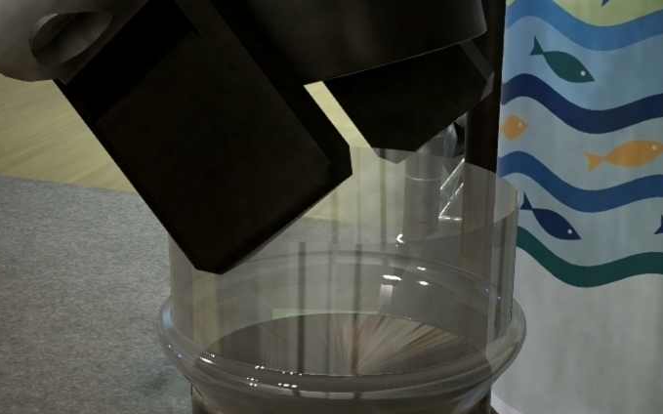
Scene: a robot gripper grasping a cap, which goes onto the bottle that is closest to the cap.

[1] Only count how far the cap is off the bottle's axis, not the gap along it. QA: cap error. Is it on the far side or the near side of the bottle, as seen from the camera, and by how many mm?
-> Far side, 1.4 mm

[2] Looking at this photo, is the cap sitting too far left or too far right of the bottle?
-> It's sitting too far left.

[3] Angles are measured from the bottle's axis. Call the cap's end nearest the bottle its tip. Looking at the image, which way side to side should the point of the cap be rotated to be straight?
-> Left

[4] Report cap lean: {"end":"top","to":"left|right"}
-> {"end":"top","to":"left"}

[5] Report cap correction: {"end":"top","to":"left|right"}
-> {"end":"top","to":"right"}

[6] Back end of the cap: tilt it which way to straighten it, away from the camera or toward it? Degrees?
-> Toward the camera, 7°

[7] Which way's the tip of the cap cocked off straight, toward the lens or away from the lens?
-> Toward

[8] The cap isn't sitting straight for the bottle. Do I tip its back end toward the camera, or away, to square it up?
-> Toward
